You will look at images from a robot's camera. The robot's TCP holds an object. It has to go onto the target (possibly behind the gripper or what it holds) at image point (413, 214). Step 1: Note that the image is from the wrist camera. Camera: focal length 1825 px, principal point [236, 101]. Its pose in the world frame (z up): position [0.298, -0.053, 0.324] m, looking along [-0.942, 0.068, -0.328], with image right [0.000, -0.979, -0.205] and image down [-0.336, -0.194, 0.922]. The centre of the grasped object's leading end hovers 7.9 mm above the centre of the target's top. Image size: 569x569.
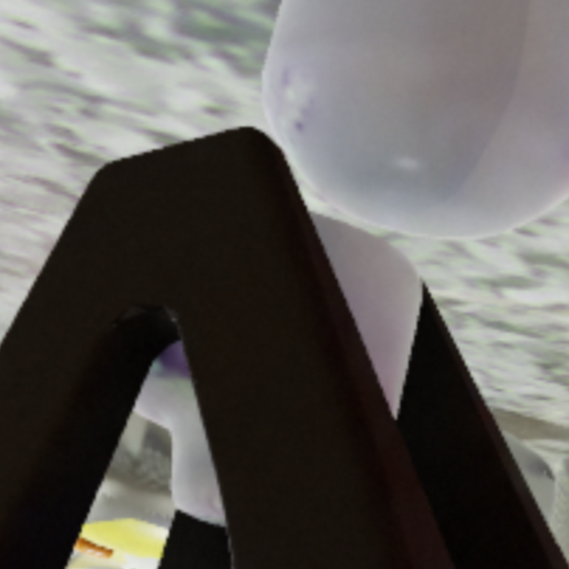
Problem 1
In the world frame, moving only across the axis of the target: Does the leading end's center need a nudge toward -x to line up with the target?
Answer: yes
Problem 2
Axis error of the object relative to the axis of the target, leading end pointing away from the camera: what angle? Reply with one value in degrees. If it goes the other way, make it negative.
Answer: +4.8
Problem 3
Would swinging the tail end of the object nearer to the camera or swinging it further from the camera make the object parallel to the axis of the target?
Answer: further
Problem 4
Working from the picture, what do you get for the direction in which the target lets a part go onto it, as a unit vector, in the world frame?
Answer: [0.00, 0.00, -1.00]
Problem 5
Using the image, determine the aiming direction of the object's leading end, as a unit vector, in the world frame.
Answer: [-0.08, 0.00, -1.00]
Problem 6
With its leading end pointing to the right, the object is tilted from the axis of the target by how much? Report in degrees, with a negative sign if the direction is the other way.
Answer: -0.2
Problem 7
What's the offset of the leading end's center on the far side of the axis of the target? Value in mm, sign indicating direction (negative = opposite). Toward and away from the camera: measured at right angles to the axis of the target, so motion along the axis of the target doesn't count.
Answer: -9
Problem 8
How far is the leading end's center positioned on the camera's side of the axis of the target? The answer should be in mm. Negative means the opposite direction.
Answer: +9
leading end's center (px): [279, 252]
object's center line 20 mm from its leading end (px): [226, 505]
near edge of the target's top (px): [423, 184]
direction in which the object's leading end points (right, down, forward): [0.20, -0.89, 0.41]
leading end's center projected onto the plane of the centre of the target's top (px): [299, 156]
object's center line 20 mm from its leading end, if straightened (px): [225, 509]
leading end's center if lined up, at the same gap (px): [397, 305]
